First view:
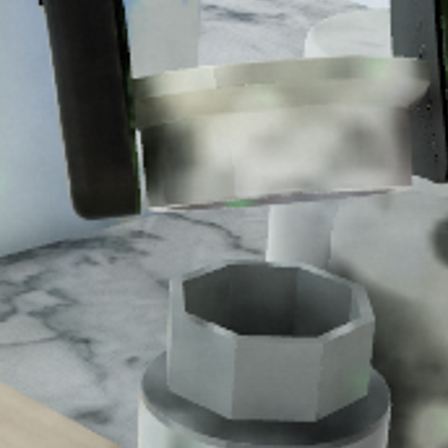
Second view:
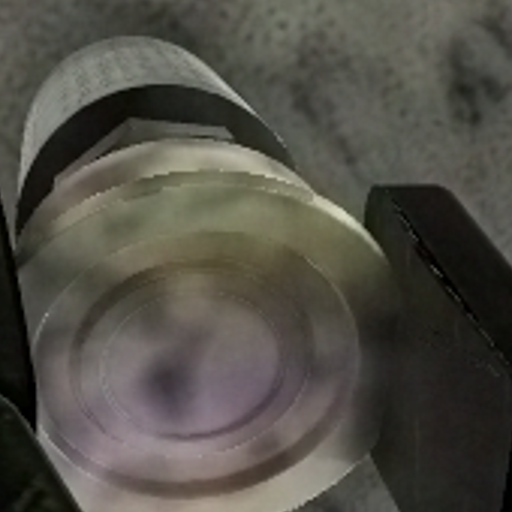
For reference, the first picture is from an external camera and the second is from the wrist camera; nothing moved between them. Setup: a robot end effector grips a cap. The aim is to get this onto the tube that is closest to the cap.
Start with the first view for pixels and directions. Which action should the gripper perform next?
Tilt the cap's rear end 9.0° right and 22.5° to the near side, pivoting on its leading end. Then push it straight on.
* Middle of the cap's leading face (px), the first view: x=281, y=201
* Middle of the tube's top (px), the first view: x=271, y=299
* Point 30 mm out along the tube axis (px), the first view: x=290, y=28
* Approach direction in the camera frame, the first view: [-0.09, 0.88, 0.46]
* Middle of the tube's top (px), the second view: x=170, y=252
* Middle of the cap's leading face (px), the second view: x=173, y=280
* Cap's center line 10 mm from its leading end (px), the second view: x=188, y=349
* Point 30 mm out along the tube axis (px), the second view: x=194, y=319
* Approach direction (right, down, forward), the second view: [0.09, -0.11, 0.99]
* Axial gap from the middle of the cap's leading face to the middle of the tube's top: 11.3 mm
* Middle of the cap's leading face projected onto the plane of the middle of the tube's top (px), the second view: x=165, y=257
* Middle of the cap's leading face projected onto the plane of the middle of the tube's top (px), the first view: x=274, y=297
